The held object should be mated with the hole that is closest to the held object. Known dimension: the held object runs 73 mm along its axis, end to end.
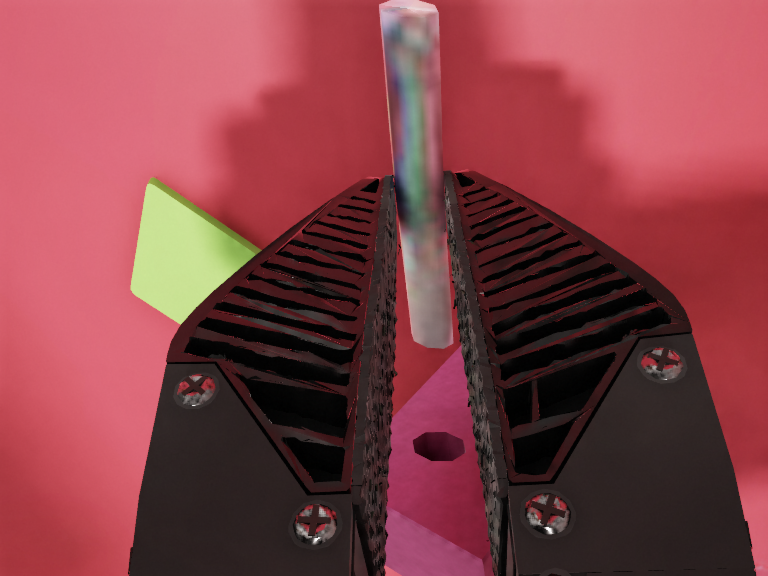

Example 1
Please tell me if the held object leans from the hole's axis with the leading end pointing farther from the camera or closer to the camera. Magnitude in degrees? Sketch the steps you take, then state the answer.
If it were straight, the held object would be seen about 49° from end-on
It's seen about 41° from end-on
Its back end leans 49 - 41 = 8° closer to the camera, so its leading end points farther from the camera
Final answer: farther, 8°

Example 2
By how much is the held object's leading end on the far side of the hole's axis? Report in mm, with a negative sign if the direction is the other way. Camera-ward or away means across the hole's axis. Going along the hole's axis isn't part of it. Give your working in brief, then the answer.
Leading end at [432, 338], hole at [438, 446]
Gap along the axis ≈ 27.4 mm
Pushed straight in, it lands at [446, 427]
Its miss has a component of 17.4 px farther from the camera
Scale that way ≈ 3.35 px/mm
Offset = 17.4 / 3.35 = 5.2 mm
Final answer: +5.2

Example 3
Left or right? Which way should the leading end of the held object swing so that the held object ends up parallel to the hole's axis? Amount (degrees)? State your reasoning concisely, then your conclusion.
Leading end at [432, 338]
50 mm back along its center line: [417, 138]
If it were straight, that would be at [398, 120]
The difference has a component of 16.0 px right
At about 5.97 px/mm, that's 16.0 / 5.97 = 2.7 mm
Its back end leans asin(2.7 / 50) = 3° that way, so its leading end points left
Final answer: right, 3°

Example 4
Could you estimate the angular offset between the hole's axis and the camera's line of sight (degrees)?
41°

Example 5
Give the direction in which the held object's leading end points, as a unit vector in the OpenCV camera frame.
[0.09, 0.70, 0.71]
